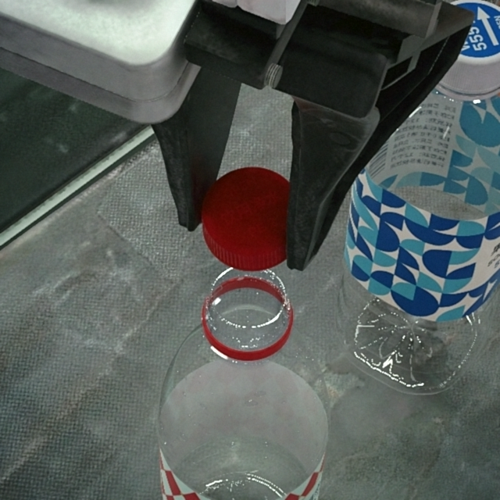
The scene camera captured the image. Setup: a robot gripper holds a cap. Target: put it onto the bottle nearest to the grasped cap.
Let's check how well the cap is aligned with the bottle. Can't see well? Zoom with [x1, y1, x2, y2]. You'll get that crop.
[120, 100, 390, 370]
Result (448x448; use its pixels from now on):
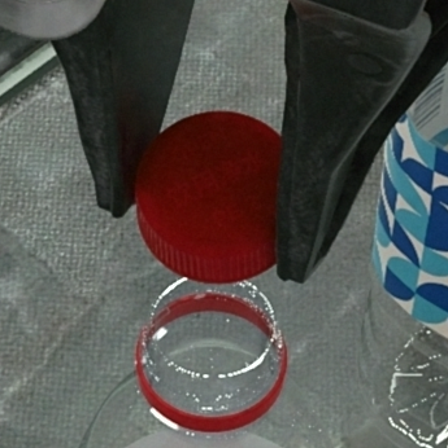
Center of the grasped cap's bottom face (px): (220,209)
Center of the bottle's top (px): (212,323)
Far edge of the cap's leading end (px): (222,135)
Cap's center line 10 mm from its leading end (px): (217,182)
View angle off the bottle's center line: 33 degrees
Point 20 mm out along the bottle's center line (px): (215,262)
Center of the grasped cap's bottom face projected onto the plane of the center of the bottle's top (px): (215,316)
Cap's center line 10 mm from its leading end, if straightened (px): (221,174)
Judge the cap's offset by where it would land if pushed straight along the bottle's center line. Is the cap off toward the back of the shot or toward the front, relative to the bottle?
Toward the back
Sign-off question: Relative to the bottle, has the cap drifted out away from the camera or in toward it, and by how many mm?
Out away from the camera, 1.6 mm
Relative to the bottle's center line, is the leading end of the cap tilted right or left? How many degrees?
Right, 4 degrees
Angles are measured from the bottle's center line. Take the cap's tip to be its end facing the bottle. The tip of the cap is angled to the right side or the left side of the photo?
It is angled to the right side.
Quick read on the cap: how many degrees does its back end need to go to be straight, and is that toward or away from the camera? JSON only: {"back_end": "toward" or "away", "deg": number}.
{"back_end": "away", "deg": 9}
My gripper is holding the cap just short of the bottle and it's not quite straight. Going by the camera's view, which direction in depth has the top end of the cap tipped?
Toward the camera
